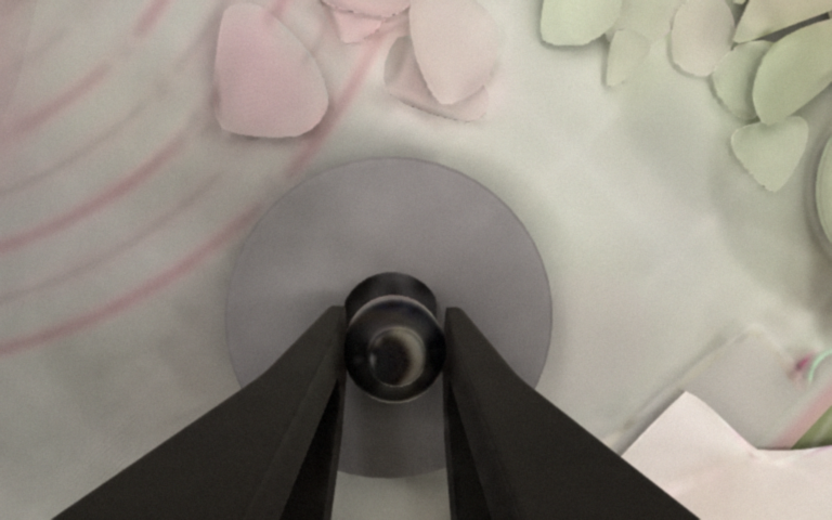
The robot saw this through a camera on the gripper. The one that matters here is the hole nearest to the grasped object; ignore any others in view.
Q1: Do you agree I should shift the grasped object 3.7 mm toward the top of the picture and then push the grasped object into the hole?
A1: Not yet. Tilt the grasped object's back end 10 deg toward the bottom of the picture, pivoting on its leading end. Then make that move, and push it straight in.
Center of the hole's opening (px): [391, 322]
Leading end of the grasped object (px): [393, 343]
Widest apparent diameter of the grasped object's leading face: 97 px
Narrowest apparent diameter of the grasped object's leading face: 95 px
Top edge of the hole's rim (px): [391, 271]
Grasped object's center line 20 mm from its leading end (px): [395, 351]
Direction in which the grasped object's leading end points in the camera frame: [-0.06, 0.07, 1.00]
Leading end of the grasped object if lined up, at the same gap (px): [391, 326]
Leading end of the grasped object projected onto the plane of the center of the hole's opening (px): [393, 338]
